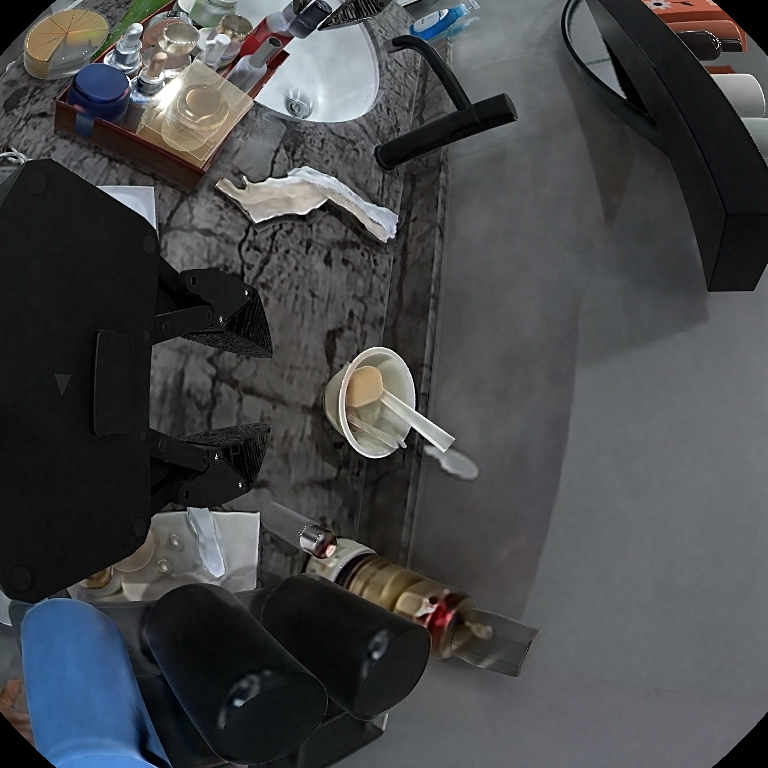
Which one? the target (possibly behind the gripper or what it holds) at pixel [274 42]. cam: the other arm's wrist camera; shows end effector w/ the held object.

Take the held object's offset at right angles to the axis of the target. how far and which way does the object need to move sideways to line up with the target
7.1 mm left

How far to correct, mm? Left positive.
7.1 mm

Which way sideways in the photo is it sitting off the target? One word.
right
